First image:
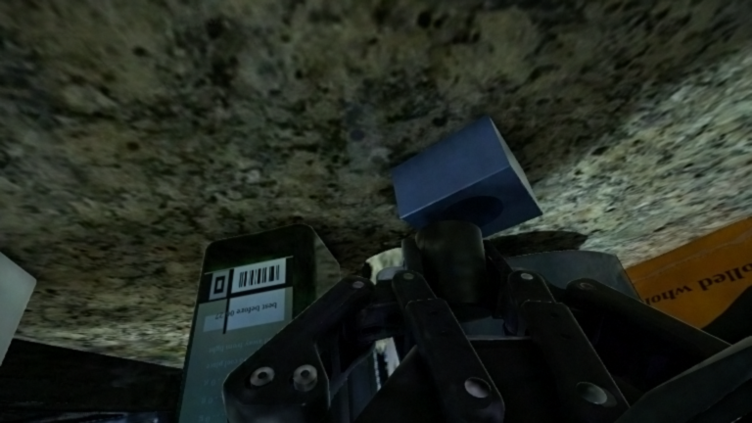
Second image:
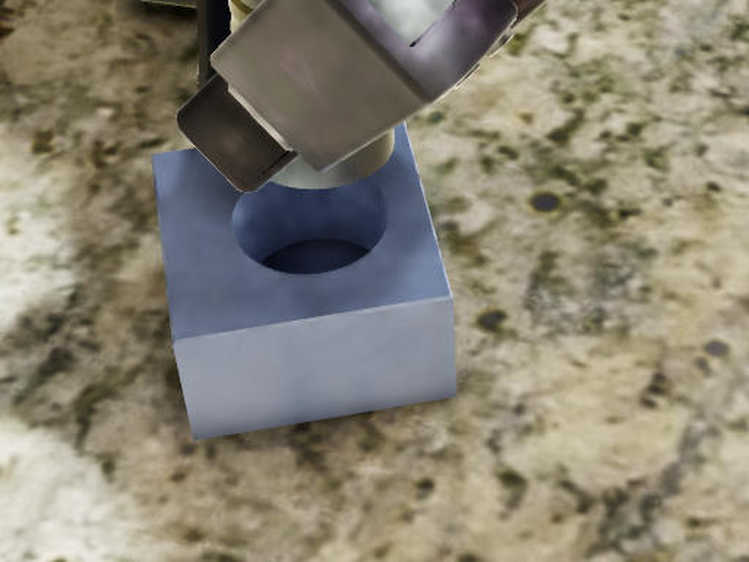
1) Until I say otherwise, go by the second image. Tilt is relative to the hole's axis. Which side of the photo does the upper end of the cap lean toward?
The right.

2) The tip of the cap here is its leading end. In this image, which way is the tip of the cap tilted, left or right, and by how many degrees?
Left, 3 degrees

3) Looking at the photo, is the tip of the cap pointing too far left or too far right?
It's pointing too far left.

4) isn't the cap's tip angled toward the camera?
yes

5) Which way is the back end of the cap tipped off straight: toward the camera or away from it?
The back end is tipped away from the camera.

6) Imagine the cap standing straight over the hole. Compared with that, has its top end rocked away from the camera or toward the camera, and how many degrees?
Away from the camera, 7 degrees.

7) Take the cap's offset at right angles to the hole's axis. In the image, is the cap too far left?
No

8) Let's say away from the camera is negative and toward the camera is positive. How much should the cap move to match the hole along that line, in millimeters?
+12.7 mm
